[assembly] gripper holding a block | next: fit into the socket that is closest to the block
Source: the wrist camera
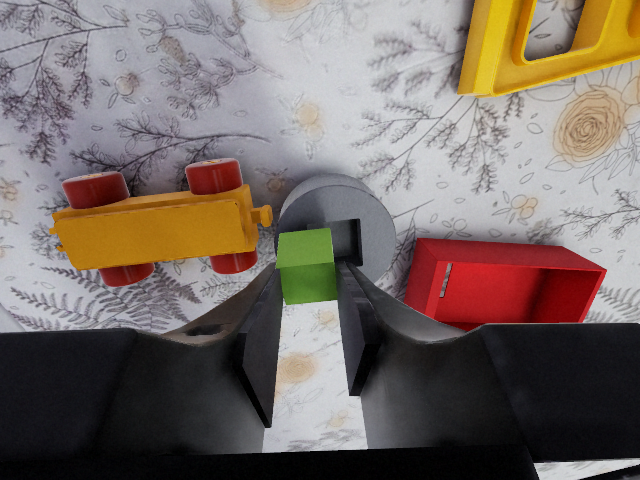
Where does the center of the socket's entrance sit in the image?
(335, 245)

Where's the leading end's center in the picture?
(308, 249)

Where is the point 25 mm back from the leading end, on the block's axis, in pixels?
(308, 285)

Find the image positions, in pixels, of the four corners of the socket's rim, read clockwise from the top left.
(306, 224), (360, 218), (363, 266), (312, 271)

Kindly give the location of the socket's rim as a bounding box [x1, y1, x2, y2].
[306, 218, 363, 271]

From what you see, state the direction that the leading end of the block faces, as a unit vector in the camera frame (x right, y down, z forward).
[-0.04, -0.62, 0.78]

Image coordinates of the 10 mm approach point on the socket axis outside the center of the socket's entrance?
(337, 253)

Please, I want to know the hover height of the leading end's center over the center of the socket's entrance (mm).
4.4 mm

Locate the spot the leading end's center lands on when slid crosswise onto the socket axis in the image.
(336, 249)

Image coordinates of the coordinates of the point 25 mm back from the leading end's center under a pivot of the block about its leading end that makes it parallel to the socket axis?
(307, 272)

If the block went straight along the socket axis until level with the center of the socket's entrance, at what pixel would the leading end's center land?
(308, 245)

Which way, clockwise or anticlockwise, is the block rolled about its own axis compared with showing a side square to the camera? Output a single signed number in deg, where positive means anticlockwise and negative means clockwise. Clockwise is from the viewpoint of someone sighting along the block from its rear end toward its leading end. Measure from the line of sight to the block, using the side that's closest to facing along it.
7

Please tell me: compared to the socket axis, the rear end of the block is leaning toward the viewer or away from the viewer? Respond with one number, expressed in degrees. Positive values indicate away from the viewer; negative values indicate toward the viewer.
16

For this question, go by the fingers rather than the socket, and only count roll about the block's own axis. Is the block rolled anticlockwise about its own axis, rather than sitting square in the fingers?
yes

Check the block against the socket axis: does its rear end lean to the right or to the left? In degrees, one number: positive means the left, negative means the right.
1

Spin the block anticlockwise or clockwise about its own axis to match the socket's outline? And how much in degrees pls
clockwise, 1°

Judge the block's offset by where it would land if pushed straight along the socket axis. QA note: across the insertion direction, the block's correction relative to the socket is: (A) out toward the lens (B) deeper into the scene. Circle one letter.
B

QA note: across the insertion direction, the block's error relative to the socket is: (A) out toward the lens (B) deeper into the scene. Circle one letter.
A

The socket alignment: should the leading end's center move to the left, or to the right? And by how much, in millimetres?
right, 14.4 mm

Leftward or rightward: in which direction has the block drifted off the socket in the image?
Leftward
